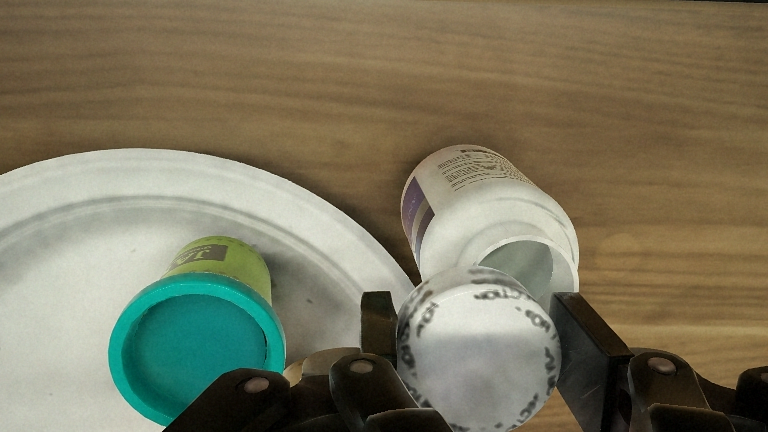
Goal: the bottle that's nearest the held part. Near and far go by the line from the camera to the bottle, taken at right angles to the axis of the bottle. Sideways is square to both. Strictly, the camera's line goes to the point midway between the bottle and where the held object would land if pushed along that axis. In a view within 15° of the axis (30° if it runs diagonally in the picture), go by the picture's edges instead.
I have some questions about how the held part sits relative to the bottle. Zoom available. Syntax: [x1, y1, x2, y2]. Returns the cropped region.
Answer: [270, 12, 690, 432]
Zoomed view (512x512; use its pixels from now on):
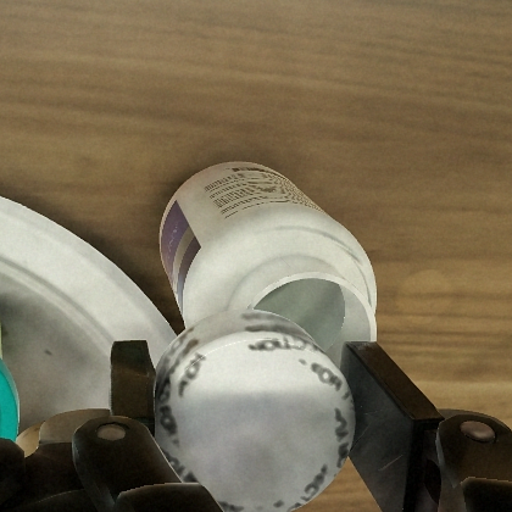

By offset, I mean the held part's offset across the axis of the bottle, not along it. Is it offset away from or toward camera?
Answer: Away

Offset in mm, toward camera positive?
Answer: -2 mm

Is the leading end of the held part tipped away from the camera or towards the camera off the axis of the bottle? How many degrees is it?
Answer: away, 5°

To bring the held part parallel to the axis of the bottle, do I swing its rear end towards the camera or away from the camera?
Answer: away
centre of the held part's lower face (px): (239, 393)
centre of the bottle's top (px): (306, 341)
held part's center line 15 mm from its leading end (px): (253, 423)
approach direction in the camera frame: [-0.08, -0.30, 0.95]
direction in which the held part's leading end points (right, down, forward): [-0.06, -0.22, 0.97]
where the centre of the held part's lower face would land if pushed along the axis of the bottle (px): (236, 386)
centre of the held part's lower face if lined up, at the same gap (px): (310, 347)
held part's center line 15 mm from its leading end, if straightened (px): (254, 429)
